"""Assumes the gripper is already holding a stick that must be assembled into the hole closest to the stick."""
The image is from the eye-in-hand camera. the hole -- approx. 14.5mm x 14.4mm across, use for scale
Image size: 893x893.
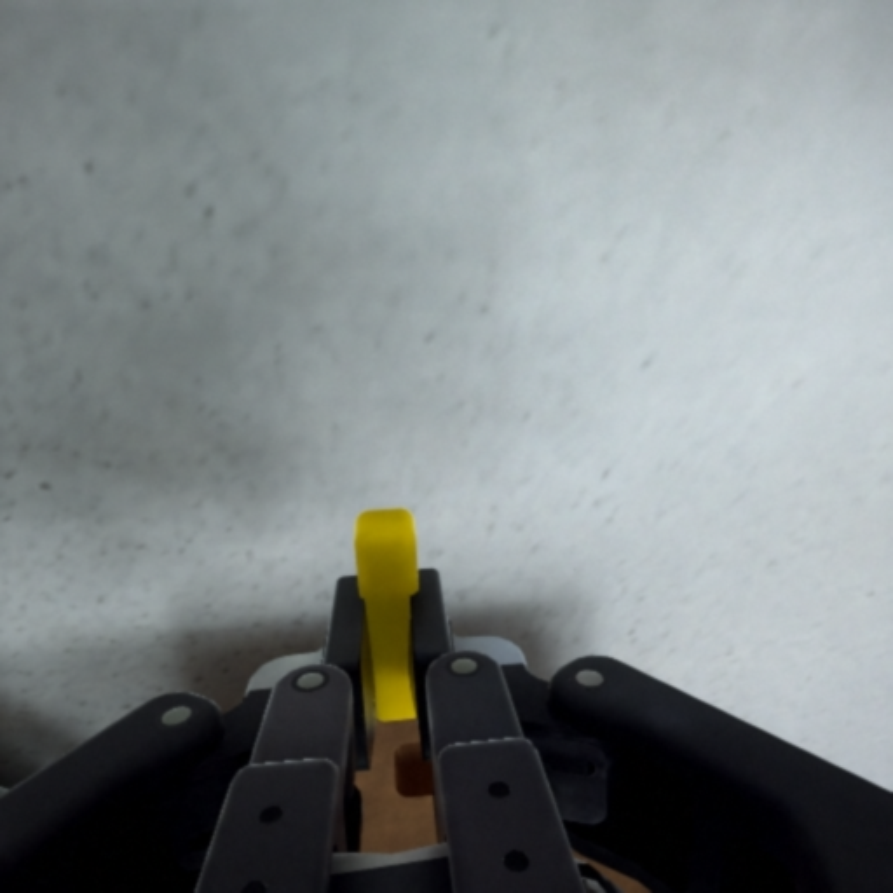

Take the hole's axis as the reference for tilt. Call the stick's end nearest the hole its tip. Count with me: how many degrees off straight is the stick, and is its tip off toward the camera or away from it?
6.9 degrees, toward the camera.
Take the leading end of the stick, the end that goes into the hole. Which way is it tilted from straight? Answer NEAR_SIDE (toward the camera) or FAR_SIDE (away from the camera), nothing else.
NEAR_SIDE
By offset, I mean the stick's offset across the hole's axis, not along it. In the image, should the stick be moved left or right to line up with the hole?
Right
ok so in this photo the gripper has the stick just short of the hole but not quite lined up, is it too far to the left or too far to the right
too far to the left
